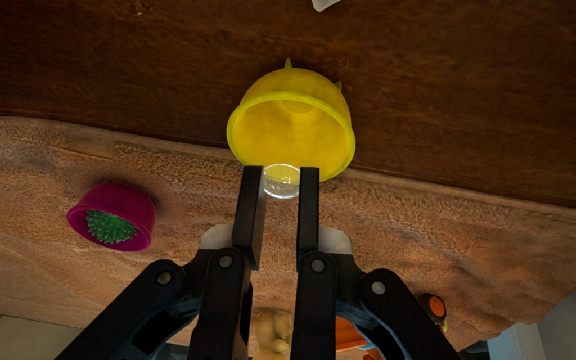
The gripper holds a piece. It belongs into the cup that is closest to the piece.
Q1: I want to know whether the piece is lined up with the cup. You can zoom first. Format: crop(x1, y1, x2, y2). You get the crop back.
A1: crop(190, 20, 390, 220)
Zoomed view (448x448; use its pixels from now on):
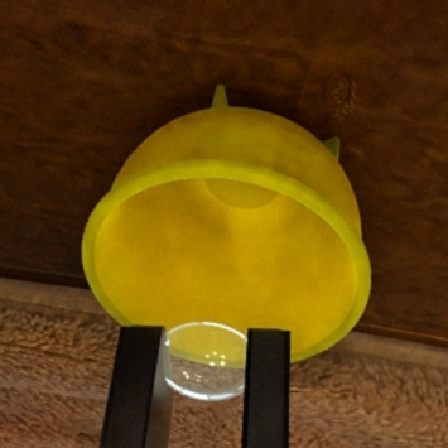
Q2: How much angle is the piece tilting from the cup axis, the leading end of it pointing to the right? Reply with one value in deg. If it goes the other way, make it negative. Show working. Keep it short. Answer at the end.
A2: Leading end at (208, 349)
10 mm back along its center line: (204, 392)
If it were straight, that would be at (200, 393)
The difference has a component of 4.0 px to the right
At about 5.61 px/mm, that's 4.0 / 5.61 = 0.7 mm
Its rear end leans asin(0.7 / 10) = 4° that way, so its leading end points to the left
Answer: -4
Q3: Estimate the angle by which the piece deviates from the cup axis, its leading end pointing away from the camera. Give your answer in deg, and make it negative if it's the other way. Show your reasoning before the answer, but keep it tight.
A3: If it were straight, the piece would be seen about 53° from end-on
It's seen about 50° from end-on
Its rear end leans 53 - 50 = 3° nearer to the camera, so its leading end points further from the camera
Answer: 3
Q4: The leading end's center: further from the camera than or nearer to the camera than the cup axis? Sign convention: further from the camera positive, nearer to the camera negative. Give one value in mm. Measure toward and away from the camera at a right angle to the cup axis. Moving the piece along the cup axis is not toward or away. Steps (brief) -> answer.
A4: Leading end at (208, 349), cup at (223, 282)
Gap along the axis ≈ 21.5 mm
Pushed straight in, it lands at (224, 266)
Its miss has a component of 16.3 px nearer to the camera
Scale that way ≈ 3.32 px/mm
Offset = 16.3 / 3.32 = 4.9 mm
Answer: -4.9
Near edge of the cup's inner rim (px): (242, 181)
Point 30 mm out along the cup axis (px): (200, 401)
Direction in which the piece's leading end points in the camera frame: [0.06, -0.77, 0.64]
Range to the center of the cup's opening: 16.6 cm
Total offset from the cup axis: 4.9 mm
